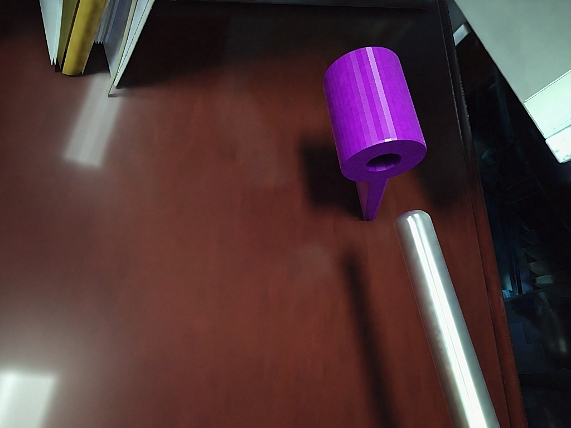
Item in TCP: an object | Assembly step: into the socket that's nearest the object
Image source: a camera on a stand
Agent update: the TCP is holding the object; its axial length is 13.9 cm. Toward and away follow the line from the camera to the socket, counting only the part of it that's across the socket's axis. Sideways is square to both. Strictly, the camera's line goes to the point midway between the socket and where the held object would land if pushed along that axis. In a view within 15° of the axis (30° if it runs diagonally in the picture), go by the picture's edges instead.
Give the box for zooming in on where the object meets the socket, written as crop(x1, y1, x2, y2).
crop(290, 120, 530, 360)
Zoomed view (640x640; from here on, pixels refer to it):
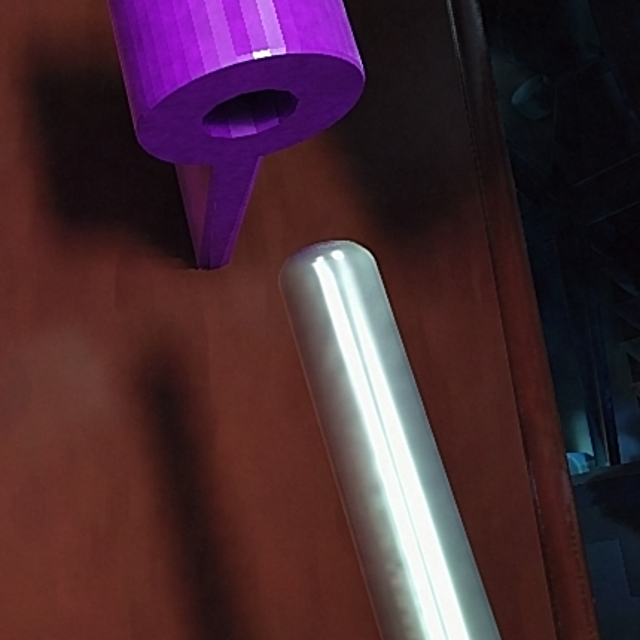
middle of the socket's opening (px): (249, 114)
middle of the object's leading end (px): (318, 250)
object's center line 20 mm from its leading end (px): (376, 435)
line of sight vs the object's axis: 72 deg
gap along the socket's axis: 19 mm
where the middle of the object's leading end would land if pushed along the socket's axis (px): (276, 97)
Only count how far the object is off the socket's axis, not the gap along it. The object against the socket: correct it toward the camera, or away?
away
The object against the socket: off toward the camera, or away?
toward the camera
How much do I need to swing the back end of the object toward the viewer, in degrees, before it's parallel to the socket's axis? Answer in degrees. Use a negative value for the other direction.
-1
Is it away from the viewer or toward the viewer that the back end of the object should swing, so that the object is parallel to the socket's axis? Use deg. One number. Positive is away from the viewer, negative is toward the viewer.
+1
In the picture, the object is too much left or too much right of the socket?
Too much right
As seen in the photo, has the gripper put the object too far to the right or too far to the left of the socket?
It has put it too far to the right.
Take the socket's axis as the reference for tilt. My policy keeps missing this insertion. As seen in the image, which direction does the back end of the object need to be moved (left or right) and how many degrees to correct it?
Left, 2 degrees
